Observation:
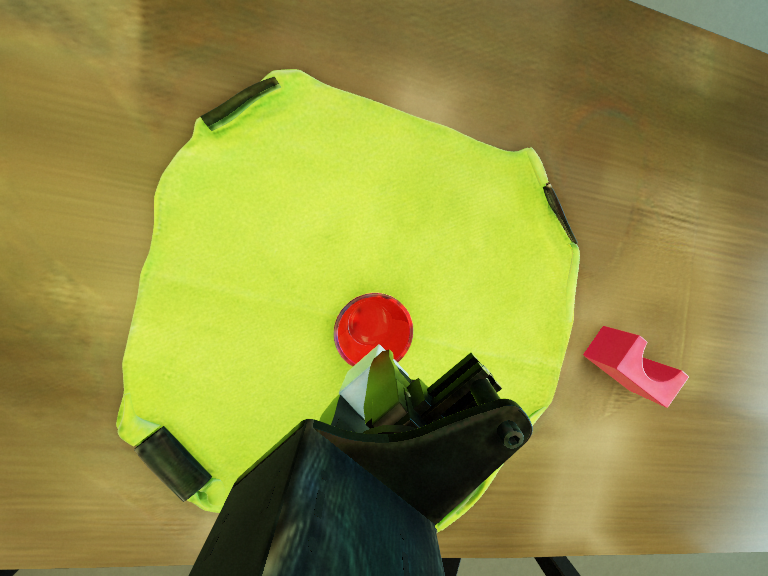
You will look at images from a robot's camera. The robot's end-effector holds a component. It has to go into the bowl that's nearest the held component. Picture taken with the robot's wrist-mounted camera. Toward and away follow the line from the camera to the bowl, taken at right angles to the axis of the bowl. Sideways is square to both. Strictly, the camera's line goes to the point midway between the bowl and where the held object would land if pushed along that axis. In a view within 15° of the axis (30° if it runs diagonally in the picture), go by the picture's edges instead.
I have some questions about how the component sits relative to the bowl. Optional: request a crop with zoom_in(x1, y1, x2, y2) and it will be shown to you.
zoom_in(270, 260, 500, 490)
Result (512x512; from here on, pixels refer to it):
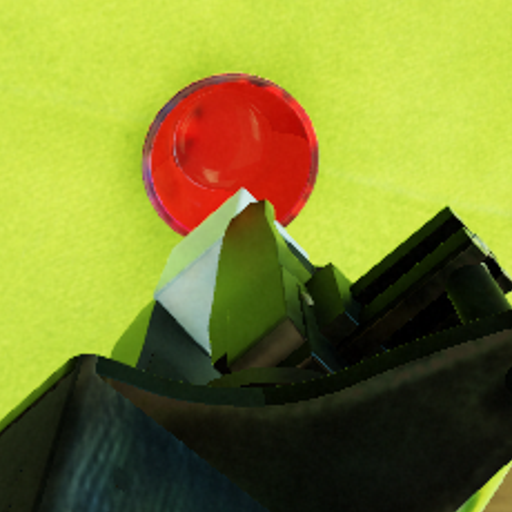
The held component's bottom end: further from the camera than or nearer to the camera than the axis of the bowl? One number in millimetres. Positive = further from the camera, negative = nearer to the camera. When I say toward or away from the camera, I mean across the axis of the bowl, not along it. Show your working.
Leading end at x=239, y=251, bowl at x=232, y=162
Gap along the axis ≈ 15.9 mm
Pushed straight in, it lands at x=231, y=227
Its miss has a component of 59.1 px further from the camera
Scale that way ≈ 3.62 px/mm
Offset = 59.1 / 3.62 = 16.3 mm
=> 16.3
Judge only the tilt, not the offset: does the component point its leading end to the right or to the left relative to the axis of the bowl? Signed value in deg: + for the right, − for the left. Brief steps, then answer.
Leading end at x=239, y=251
10 mm back along its center line: x=236, y=270
If it were straight, that would be at x=246, y=269
The difference has a component of 9.9 px to the left
At about 4.45 px/mm, that's 9.9 / 4.45 = 2.2 mm
Its tail end leans asin(2.2 / 10) = 13° that way, so its leading end points to the right
=> 13
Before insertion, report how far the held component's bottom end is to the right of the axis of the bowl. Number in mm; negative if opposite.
-6.7
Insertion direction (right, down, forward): [-0.16, -0.11, 0.98]
